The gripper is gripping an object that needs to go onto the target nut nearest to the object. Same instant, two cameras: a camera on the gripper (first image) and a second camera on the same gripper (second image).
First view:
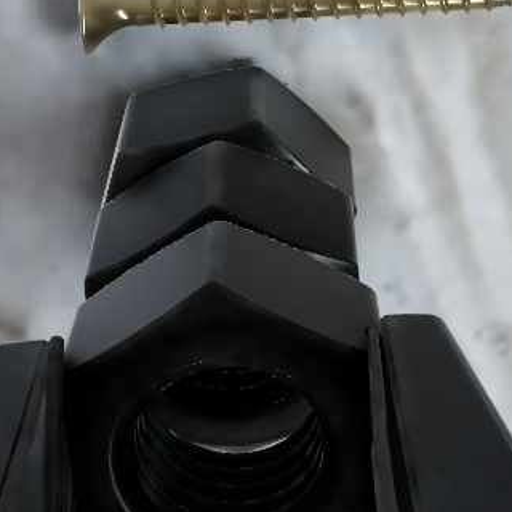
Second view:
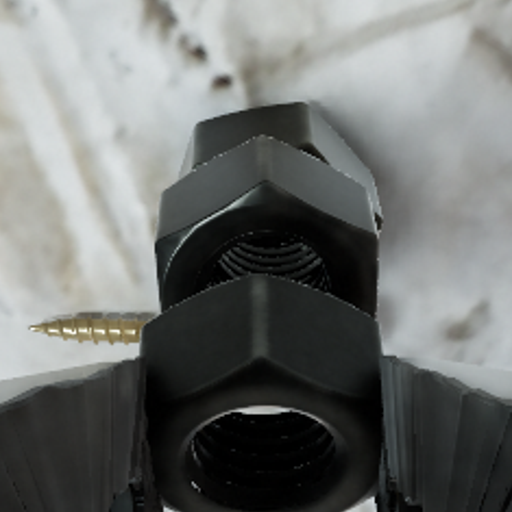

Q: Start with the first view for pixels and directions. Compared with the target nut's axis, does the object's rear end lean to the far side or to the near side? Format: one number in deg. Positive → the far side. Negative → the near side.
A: -10
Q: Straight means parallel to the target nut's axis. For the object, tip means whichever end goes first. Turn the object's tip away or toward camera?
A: toward
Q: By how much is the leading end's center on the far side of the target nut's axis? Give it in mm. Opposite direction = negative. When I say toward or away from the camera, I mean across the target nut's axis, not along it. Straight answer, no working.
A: -2.8
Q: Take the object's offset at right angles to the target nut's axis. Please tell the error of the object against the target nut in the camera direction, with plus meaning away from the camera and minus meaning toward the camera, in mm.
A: -2.8 mm
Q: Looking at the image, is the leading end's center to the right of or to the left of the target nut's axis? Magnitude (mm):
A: 0.6 mm right
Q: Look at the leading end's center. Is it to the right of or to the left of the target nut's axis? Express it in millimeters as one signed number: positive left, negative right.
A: -0.6
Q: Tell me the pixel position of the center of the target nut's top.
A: (225, 344)
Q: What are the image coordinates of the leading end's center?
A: (232, 369)
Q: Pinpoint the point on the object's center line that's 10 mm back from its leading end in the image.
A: (228, 445)
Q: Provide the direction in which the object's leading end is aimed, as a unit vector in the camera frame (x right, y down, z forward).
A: [0.03, -0.29, 0.96]
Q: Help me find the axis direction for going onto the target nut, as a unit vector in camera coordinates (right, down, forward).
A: [0.03, -0.45, 0.89]
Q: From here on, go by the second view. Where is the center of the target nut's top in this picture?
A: (269, 301)
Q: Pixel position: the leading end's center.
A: (262, 362)
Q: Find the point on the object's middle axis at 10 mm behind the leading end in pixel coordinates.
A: (264, 445)
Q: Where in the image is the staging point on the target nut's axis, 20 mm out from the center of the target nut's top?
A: (276, 435)
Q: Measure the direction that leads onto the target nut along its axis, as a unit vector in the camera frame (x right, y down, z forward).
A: [-0.08, -0.64, 0.76]
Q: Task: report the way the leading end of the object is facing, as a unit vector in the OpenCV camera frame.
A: [-0.06, -0.76, 0.64]
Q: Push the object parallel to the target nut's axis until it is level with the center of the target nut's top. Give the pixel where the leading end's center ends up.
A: (261, 324)
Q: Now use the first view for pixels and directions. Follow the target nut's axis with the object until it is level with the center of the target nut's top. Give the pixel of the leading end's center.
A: (234, 315)
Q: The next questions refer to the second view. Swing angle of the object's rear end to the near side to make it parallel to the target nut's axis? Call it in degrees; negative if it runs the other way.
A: 10
